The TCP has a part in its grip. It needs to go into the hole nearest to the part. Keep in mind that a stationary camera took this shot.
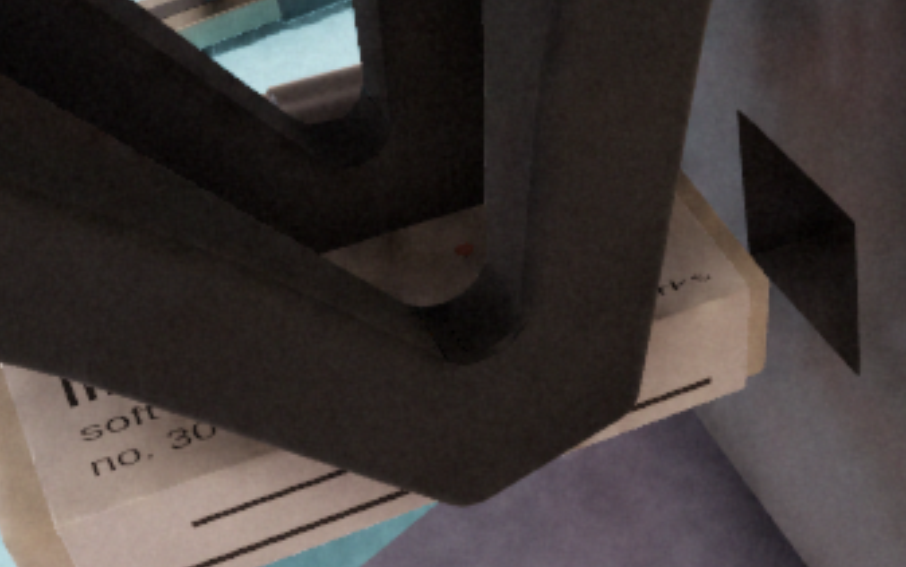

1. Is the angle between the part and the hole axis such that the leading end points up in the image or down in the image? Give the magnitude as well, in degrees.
1° up
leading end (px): (720, 261)
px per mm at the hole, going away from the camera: 4.7
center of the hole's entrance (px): (797, 240)
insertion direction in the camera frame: [0.90, -0.33, 0.28]

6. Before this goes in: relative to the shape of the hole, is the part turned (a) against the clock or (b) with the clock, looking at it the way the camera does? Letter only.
b

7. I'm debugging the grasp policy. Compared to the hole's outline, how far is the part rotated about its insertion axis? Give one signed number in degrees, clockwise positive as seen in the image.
11°
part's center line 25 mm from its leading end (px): (397, 370)
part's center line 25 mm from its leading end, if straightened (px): (392, 363)
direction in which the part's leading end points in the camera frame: [0.87, -0.35, 0.34]
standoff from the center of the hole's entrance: 6.1 mm
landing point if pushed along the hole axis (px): (794, 238)
